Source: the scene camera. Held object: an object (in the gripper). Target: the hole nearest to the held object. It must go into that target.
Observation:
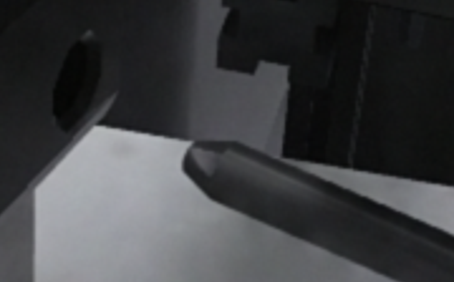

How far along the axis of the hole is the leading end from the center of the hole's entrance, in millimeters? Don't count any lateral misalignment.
9.5 mm
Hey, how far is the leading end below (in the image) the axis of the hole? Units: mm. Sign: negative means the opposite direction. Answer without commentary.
3.2
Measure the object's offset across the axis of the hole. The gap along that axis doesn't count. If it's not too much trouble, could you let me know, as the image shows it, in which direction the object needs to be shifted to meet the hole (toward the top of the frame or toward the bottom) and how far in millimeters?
Toward the top of the frame, 3.2 mm
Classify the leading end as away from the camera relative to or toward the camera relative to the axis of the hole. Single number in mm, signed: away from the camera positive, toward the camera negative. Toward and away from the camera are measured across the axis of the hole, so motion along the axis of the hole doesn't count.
9.5
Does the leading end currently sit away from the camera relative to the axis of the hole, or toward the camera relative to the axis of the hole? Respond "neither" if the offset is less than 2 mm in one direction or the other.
Away
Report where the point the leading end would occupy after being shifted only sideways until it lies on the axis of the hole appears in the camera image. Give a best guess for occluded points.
[169, 113]
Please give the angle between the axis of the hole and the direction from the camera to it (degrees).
68
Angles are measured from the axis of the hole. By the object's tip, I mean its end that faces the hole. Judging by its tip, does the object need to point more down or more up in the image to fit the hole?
down
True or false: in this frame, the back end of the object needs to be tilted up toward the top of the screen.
True
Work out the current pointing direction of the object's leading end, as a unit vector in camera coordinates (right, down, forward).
[-0.90, -0.39, 0.19]
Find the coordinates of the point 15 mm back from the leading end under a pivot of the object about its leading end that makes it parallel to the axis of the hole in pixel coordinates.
[333, 205]
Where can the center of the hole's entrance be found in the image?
[74, 81]
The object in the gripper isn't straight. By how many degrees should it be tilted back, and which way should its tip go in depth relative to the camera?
3°, tip toward the camera
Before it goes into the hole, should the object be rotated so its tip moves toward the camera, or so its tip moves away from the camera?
It should be rotated so its tip moves toward the camera.
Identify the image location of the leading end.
[188, 155]
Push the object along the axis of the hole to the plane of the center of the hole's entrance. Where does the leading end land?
[99, 125]
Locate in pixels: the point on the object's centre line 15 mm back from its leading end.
[327, 216]
